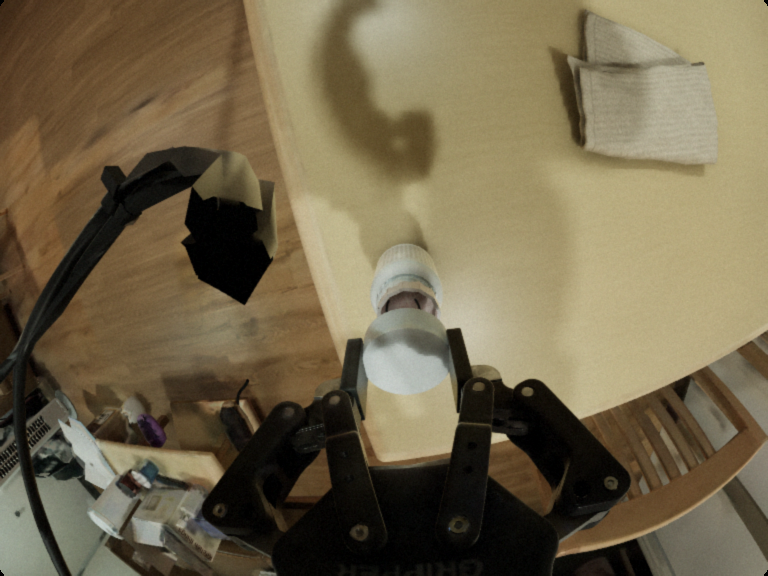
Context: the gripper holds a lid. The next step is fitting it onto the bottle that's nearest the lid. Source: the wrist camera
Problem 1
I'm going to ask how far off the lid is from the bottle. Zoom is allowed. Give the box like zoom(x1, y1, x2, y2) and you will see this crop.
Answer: zoom(340, 260, 500, 420)
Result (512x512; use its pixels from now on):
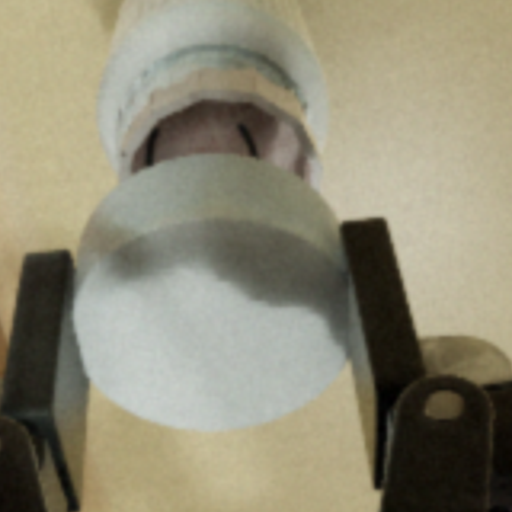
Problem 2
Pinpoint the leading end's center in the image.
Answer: [212, 266]
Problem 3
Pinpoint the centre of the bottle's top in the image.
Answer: [220, 185]
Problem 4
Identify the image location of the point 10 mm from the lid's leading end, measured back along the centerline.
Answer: [213, 306]
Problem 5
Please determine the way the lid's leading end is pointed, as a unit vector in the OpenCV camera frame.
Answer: [0.03, -0.48, 0.88]
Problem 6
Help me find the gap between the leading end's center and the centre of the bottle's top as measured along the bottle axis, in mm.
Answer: 25.2
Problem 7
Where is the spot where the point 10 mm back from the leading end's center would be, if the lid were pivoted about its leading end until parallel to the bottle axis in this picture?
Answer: [213, 297]
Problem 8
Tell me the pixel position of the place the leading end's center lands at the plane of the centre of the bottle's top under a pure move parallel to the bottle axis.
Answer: [210, 200]
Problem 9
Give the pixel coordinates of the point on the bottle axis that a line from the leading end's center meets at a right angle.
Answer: [224, 249]
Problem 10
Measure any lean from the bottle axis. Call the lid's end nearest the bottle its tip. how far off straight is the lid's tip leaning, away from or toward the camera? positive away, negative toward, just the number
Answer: -9°
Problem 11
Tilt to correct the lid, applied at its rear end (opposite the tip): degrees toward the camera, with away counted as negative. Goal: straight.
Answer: 9°
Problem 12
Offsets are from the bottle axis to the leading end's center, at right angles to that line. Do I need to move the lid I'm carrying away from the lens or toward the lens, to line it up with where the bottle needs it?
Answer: I need to move it toward the lens.
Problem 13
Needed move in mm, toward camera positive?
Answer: 3.1 mm
